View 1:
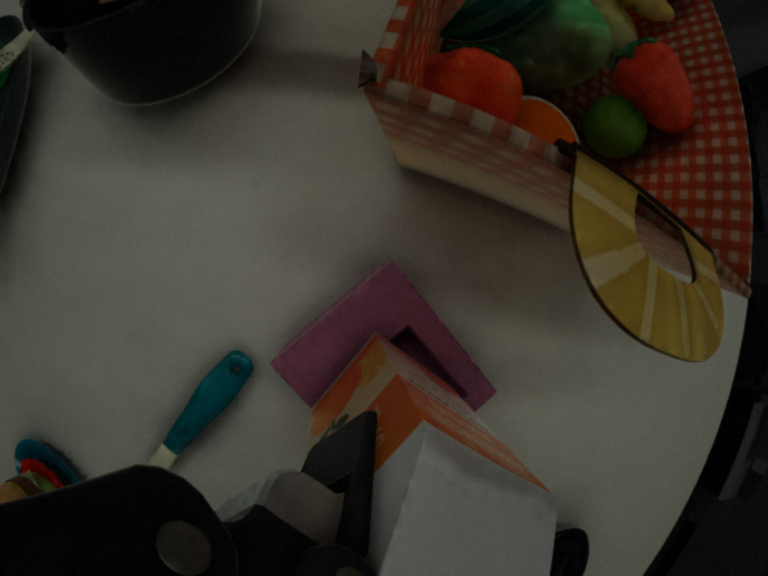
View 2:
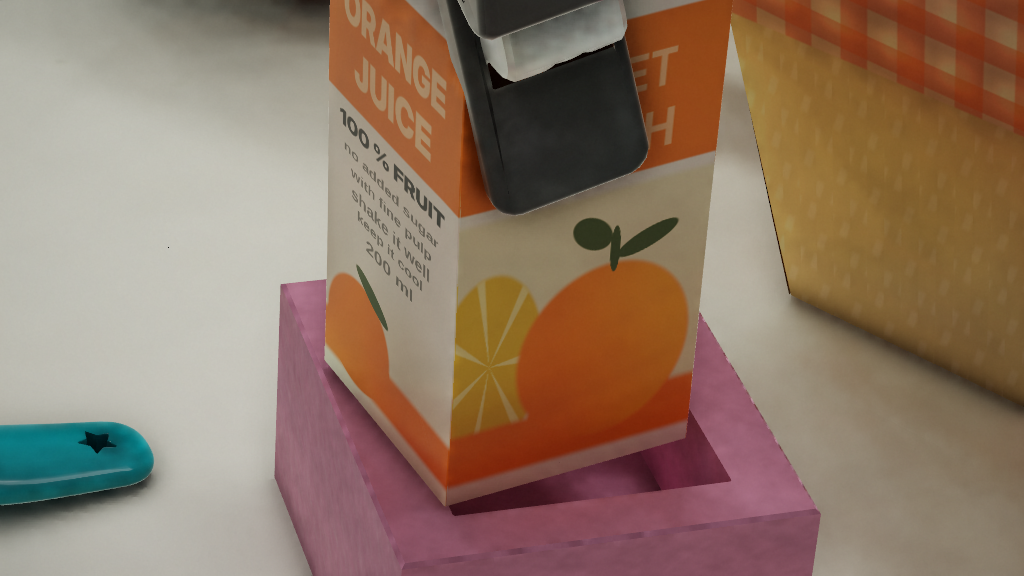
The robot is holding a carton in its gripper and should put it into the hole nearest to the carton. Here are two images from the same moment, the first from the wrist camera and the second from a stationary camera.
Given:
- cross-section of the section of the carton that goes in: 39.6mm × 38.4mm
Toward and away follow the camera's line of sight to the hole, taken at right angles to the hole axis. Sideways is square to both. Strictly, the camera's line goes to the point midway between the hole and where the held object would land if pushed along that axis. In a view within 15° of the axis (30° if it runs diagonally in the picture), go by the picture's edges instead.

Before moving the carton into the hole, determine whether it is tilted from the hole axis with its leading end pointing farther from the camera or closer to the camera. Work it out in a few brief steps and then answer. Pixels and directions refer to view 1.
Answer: If it were straight, the carton would be seen about 22° from end-on
It's seen about 24° from end-on
Its tail end leans 24 - 22 = 2° farther from the camera, so its leading end points closer to the camera
=> closer

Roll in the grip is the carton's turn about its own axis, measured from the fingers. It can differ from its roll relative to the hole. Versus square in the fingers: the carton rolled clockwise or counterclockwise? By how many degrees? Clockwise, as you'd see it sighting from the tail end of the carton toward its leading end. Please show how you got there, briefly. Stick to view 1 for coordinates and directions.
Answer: Across its leading end, its midline runs from (351, 433) to (413, 358)
Square in the fingers, that would run from (346, 429) to (418, 363)
So it's rolled about 8° counterclockwise
=> counterclockwise, 8 degrees

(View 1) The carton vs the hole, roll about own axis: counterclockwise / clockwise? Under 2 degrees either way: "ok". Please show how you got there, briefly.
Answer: Across its leading end, its midline runs from (351, 433) to (413, 358)
Matched to the hole, that would run from (343, 427) to (420, 365)
So it's rolled about 12° counterclockwise
=> counterclockwise
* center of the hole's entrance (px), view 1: (400, 394)
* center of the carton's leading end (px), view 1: (381, 397)
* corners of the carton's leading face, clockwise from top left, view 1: (374, 329), (449, 385), (388, 456), (312, 407)
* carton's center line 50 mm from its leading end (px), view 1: (408, 470)
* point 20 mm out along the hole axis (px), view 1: (410, 414)
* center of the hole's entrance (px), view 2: (550, 416)
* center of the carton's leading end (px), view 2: (503, 398)
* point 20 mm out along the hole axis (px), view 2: (560, 302)
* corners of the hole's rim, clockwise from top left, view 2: (377, 354), (641, 324), (731, 481), (450, 517)
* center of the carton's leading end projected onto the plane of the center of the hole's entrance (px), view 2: (502, 404)
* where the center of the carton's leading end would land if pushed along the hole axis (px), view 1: (381, 396)
